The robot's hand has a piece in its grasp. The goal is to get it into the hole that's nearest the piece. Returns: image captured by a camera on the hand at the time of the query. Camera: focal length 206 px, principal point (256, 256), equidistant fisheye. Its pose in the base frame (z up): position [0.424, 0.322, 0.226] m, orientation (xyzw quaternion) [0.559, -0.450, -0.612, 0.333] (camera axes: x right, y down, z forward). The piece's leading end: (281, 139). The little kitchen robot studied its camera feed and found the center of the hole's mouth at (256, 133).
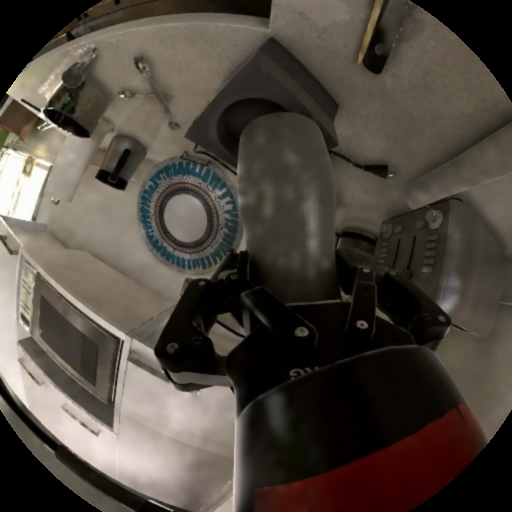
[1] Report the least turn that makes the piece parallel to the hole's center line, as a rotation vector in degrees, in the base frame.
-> [-7, 13, 7]

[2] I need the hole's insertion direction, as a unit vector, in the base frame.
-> [-0.29, 0.30, -0.91]

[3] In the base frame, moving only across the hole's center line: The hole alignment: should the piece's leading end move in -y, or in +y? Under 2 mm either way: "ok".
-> +y

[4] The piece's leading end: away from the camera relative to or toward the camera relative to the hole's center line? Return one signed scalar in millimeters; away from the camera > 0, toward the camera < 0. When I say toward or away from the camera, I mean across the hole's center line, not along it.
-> -5.3

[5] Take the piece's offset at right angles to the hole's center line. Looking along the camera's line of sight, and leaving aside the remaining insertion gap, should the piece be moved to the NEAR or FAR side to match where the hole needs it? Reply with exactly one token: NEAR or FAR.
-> FAR

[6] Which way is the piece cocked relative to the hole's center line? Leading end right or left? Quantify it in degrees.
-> left, 10°

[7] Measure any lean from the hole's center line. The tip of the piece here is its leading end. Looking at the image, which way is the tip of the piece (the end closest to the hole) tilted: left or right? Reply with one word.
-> left

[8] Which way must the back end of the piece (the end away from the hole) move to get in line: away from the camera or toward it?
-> Toward it

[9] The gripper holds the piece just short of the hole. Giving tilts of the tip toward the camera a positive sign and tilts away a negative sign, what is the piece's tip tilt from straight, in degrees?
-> +13°

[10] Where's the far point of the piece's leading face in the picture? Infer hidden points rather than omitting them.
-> (274, 160)

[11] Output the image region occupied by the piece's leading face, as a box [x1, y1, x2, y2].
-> [241, 111, 320, 160]

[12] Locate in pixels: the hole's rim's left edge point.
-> (216, 129)

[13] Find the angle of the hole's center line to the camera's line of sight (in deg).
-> 35°

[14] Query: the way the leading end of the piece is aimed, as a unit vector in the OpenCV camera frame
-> [-0.03, -0.99, 0.13]

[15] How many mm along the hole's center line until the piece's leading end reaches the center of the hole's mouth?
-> 10.8 mm

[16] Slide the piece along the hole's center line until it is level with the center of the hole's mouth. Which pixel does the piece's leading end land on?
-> (281, 133)

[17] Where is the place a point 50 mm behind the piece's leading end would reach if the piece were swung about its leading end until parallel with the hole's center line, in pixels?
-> (278, 173)
